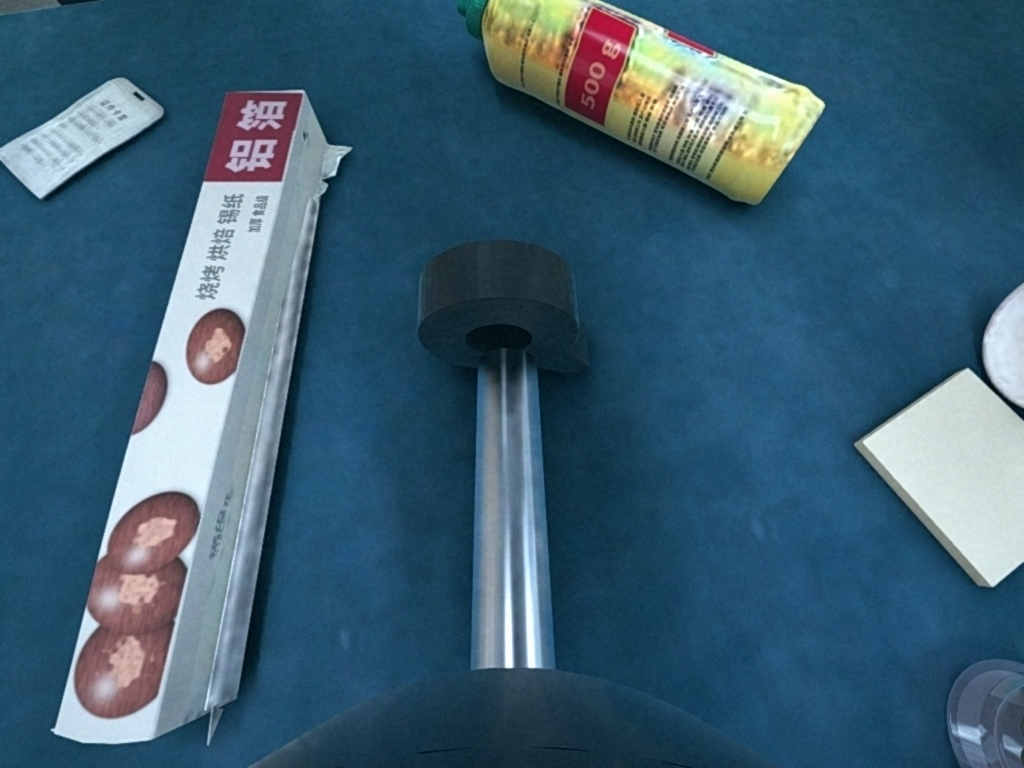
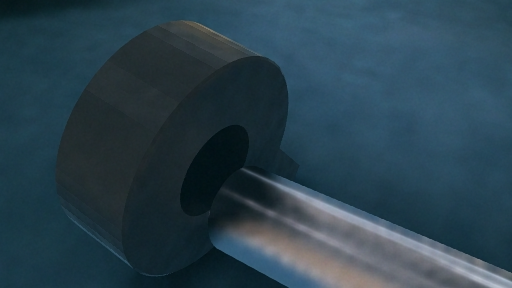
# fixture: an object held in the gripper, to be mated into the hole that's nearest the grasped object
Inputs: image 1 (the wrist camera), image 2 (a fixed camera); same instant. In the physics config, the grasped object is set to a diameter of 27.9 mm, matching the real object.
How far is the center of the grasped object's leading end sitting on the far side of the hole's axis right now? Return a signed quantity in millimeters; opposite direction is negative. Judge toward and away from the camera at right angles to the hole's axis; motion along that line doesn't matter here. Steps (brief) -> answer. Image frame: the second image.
The second image: leading end at (239, 208), hole at (216, 171)
The first image: leading end at (507, 365), hole at (498, 339)
Let g be the gap along the axis, d the offset away from the second image's camera, and s the offset downward in the second image
s ≈ 5.6 mm
In the second image it looks 12.1 mm out along the axis: 0.89 g + 0.46 d - 0.01 s = 12.1
In the first image it looks 3.9 mm across the axis (right is positive): 0.55 d - 0.83 s = 3.9
Solving: g = 5.6 mm, d = 15.5 mm
So: +15.5
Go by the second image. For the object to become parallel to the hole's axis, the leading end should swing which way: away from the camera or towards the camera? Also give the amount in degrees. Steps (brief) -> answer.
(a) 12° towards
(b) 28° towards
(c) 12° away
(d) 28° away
If it were straight, the object would be seen about 67° from end-on
It's seen about 55° from end-on
Its rear end leans 67 - 55 = 12° towards the camera, so its leading end points away from the camera
So: a
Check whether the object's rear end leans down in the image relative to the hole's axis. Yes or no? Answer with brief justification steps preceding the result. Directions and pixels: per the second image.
Leading end at (239, 208)
30 mm back along its center line: (318, 246)
If it were straight, that would be at (319, 260)
The difference has a component of 11.7 px up in the image
At about 3.53 px/mm, that's 11.7 / 3.53 = 3.3 mm
Its rear end leans asin(3.3 / 30) = 6° that way, so its leading end points down in the image
So: no
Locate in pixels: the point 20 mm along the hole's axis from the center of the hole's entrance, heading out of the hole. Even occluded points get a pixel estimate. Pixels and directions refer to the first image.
(499, 381)
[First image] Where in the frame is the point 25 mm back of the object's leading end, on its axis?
(508, 410)
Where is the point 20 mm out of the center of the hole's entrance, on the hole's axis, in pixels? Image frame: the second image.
(270, 205)
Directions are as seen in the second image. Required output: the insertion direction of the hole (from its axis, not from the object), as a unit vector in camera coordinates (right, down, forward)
[-0.78, -0.46, 0.43]
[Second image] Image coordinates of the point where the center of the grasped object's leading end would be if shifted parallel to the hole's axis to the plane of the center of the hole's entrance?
(225, 199)
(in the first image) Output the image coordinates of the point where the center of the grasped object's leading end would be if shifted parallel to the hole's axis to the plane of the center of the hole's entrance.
(507, 354)
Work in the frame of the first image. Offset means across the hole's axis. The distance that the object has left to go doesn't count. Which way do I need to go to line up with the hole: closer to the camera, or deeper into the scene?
Closer to the camera.
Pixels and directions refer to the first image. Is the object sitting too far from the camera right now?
Yes
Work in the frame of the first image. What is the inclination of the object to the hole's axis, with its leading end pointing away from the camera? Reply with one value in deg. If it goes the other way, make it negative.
+13
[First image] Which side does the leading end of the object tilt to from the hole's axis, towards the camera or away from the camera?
away
